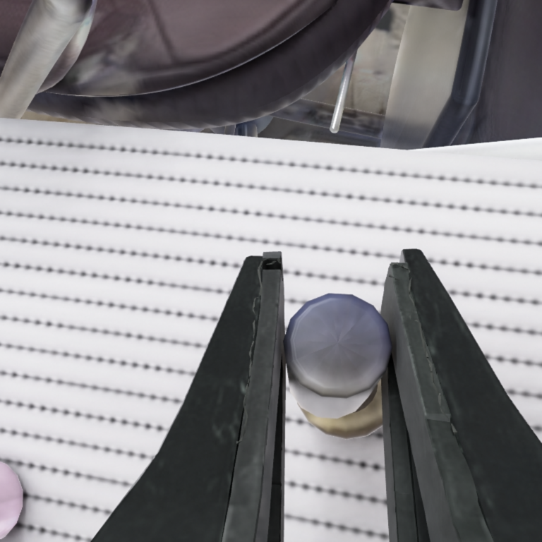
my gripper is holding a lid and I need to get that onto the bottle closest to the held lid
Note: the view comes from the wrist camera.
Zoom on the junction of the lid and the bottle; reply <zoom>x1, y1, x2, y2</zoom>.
<zoom>240, 280, 430, 470</zoom>
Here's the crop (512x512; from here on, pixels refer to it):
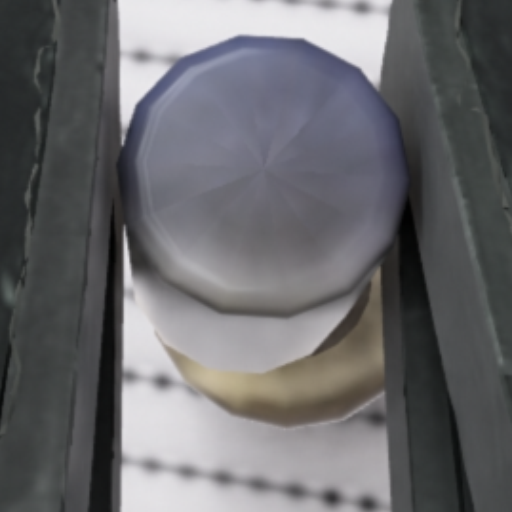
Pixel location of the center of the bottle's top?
[287, 272]
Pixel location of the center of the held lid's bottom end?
[242, 260]
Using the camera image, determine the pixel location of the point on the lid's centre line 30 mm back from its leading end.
[257, 196]
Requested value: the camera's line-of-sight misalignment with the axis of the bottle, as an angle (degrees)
2 degrees
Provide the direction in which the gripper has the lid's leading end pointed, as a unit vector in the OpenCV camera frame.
[0.07, 0.28, 0.96]
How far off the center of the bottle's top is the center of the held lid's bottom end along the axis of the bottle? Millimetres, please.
Can't tell exactly when looking along the axis: roughly 0 to 12 mm. A side view would settle it.
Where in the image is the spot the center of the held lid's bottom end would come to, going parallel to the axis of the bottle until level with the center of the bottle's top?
[244, 261]
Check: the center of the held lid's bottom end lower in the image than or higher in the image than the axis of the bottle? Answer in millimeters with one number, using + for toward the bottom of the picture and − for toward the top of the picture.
-1
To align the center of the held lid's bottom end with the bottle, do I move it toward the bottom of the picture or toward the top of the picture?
down
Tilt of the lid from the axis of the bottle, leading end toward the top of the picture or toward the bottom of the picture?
down
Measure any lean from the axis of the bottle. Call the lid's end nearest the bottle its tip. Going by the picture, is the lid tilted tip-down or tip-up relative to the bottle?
tip-down
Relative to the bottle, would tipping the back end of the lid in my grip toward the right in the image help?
No
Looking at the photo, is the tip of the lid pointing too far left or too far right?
It's pointing too far left.
